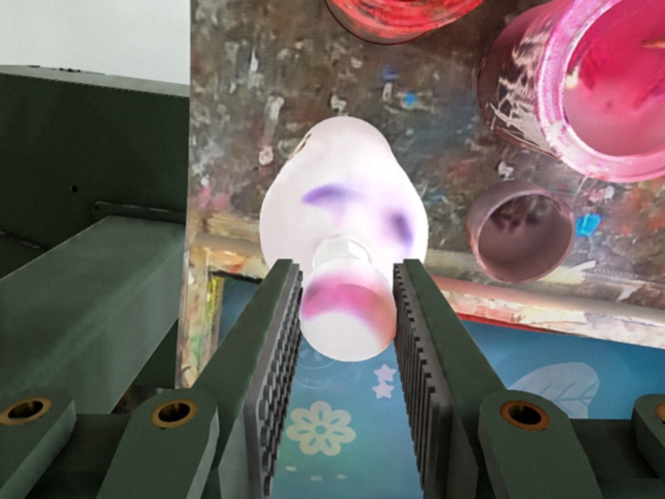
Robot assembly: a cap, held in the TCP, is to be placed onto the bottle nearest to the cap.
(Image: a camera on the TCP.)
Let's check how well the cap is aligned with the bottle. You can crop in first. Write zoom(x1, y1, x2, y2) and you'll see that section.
zoom(220, 170, 460, 410)
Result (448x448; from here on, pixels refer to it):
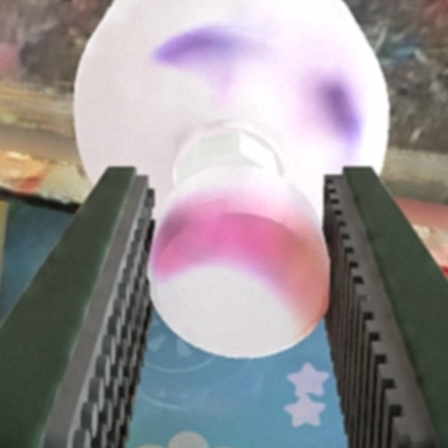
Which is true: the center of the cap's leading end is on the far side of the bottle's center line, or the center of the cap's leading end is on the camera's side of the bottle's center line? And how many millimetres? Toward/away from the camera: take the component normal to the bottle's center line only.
Camera's side, 9 mm
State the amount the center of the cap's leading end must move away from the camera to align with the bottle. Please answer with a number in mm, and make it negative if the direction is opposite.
+9
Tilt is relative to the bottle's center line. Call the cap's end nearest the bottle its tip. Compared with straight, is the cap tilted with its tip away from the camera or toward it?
It's tilted with its tip away from the camera.
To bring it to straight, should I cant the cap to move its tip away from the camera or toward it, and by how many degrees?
Tip toward the camera, 2°
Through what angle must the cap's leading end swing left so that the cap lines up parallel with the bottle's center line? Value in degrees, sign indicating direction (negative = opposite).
-1
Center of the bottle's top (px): (227, 202)
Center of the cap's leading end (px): (238, 241)
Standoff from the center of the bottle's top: 34 mm
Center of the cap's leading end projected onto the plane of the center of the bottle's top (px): (240, 162)
